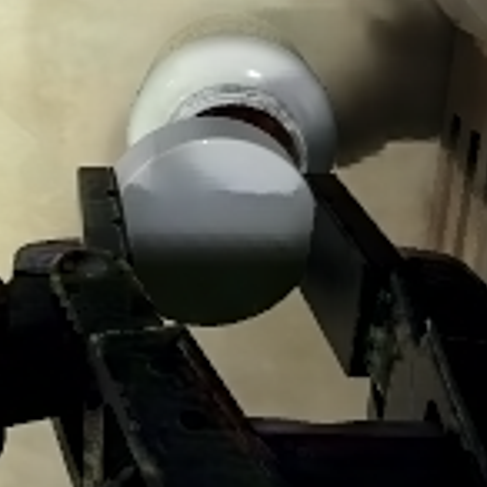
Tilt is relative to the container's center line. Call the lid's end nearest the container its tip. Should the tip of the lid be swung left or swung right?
It should be swung right.
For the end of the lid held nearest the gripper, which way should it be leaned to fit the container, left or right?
left
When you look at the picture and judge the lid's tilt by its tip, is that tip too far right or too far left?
The tip is too far left.
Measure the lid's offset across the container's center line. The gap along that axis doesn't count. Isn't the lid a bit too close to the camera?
Yes
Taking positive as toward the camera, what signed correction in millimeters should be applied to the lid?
-3.8 mm
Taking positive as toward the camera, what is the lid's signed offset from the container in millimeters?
+3.8 mm
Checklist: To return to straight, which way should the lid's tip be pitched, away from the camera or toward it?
The tip should be pitched 7.1° away from the camera.
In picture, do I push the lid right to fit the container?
Yes
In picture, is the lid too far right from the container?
No
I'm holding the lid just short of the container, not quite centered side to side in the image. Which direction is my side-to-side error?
Leftward.
